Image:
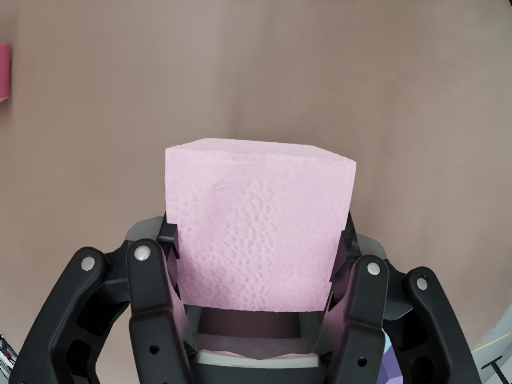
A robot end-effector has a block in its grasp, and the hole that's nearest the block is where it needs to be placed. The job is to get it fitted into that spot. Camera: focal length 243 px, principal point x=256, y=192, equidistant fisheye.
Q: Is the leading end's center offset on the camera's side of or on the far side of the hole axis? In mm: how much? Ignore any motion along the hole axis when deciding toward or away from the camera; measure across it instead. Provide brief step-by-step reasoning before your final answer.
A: Leading end at x=250, y=269, hole at x=254, y=283
Gap along the axis ≈ 9.3 mm
Pushed straight in, it lands at x=249, y=280
Its miss has a component of 2.1 px away from the camera
Scale that way ≈ 1.49 px/mm
Offset = 2.1 / 1.49 = 1.4 mm
Answer: 1.4 mm to the far side

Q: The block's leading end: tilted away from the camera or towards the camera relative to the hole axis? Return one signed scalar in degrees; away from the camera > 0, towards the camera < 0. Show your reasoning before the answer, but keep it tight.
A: If it were straight, the block would be seen about 40° from end-on
It's seen about 56° from end-on
Its back end leans 56 - 40 = 16° away from the camera, so its leading end points towards the camera
Answer: -16

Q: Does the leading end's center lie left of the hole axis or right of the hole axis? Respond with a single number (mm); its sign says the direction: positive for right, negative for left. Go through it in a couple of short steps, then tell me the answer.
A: Leading end at x=250, y=269, hole at x=254, y=283
Gap along the axis ≈ 9.3 mm
Pushed straight in, it lands at x=249, y=280
Its miss has a component of 5.0 px left
Scale that way ≈ 1.92 px/mm
Offset = 5.0 / 1.92 = 2.6 mm
Answer: -2.6

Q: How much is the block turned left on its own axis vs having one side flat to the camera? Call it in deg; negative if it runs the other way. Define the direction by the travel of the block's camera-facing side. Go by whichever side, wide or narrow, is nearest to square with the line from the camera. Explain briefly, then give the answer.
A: Across its leading end, its midline runs from x=191, y=264 to x=310, y=271
Square to the camera, that would run from x=191, y=263 to x=310, y=272
So it's rolled about 1° right
Answer: -1
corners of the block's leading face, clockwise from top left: x=203, y=237, x=300, y=243, x=324, y=312, x=174, y=304
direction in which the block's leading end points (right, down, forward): [-0.07, 0.96, 0.26]
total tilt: 16 degrees
